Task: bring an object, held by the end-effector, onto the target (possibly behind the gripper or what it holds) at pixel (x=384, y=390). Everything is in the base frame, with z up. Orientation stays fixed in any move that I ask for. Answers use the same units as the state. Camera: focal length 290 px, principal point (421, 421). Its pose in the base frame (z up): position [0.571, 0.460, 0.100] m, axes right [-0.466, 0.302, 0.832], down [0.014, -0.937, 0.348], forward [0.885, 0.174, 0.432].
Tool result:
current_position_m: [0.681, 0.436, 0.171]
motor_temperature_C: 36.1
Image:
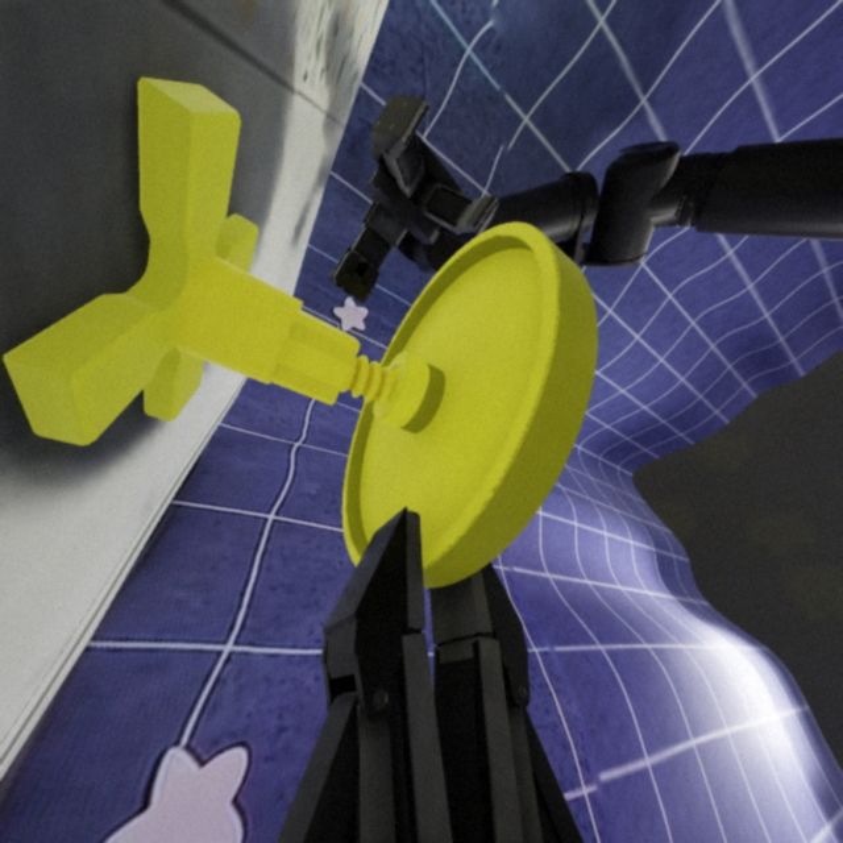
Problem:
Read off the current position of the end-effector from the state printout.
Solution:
[0.681, 0.436, 0.171]
